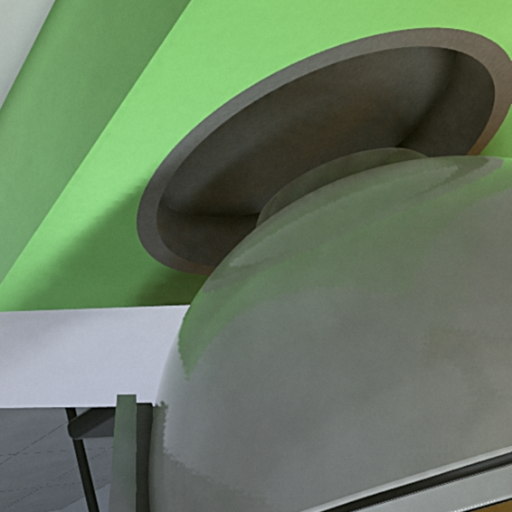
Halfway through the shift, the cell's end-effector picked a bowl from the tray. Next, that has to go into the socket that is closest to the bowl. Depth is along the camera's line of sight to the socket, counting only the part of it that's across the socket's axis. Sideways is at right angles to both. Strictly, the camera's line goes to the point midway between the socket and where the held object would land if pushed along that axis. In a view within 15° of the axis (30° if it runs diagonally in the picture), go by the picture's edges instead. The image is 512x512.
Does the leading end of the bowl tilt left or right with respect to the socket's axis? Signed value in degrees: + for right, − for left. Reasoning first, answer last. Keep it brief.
Leading end at (343, 202)
50 mm back along its center line: (439, 427)
If it were straight, that would be at (455, 422)
The difference has a component of 16.7 px left
At about 5.55 px/mm, that's 16.7 / 5.55 = 3.0 mm
Its back end leans asin(3.0 / 50) = 3° that way, so its leading end points right
Answer: 3
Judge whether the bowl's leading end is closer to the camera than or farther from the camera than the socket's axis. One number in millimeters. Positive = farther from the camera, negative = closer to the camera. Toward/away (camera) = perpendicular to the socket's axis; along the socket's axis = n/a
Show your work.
Leading end at (343, 202), socket at (324, 176)
Gap along the axis ≈ 3.3 mm
Pushed straight in, it lands at (337, 190)
Its miss has a component of 17.8 px farther from the camera
Scale that way ≈ 2.02 px/mm
Offset = 17.8 / 2.02 = 8.8 mm
Answer: 8.8
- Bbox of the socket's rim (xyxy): [156, 46, 494, 267]
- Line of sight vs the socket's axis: 63°
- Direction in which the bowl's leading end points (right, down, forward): [-0.23, -0.83, 0.50]
